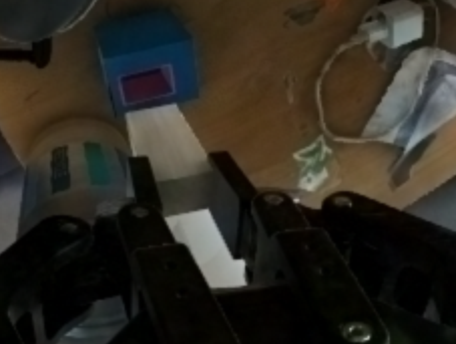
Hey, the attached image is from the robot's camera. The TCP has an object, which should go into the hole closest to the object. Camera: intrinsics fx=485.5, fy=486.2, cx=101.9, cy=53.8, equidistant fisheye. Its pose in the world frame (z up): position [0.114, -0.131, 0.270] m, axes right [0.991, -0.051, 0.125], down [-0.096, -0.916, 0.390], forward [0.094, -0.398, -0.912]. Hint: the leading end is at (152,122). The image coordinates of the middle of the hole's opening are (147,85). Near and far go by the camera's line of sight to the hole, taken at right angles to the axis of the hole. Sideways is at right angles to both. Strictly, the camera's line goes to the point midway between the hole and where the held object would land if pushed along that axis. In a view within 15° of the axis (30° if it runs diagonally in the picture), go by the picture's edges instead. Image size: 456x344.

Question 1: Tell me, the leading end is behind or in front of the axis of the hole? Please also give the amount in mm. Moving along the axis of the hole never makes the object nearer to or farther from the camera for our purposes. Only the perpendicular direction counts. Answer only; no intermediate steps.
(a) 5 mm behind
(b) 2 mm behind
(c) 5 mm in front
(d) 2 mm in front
a

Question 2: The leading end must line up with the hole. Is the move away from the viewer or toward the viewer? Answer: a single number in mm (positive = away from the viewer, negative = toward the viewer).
-5

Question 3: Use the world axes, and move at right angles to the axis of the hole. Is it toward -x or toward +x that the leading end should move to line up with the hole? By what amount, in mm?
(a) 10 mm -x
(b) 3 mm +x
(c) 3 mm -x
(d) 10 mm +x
b

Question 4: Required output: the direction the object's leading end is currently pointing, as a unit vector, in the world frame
[0.07, -0.20, -0.98]

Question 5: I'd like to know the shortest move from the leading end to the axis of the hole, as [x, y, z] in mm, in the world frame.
[3.1, 6.1, 0.0]

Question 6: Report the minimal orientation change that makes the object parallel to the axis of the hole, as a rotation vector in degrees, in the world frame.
[12, 4, 0]

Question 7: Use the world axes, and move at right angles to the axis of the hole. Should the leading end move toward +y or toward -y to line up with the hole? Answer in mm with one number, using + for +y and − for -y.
6

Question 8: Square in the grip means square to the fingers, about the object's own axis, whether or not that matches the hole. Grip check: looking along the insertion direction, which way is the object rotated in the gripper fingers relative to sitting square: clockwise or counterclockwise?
Counterclockwise

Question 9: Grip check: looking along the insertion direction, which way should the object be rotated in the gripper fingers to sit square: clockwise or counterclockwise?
Clockwise

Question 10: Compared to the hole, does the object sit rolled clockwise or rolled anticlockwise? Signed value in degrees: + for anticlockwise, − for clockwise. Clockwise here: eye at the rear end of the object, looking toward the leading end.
-3

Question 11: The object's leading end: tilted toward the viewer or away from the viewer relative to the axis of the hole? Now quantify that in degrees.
12° away

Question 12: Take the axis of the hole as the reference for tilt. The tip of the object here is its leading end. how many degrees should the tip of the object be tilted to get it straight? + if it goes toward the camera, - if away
+12°
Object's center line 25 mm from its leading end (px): (160,141)
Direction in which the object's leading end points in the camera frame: [-0.04, -0.20, 0.98]
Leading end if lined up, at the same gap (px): (158,110)
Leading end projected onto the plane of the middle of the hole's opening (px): (141,96)
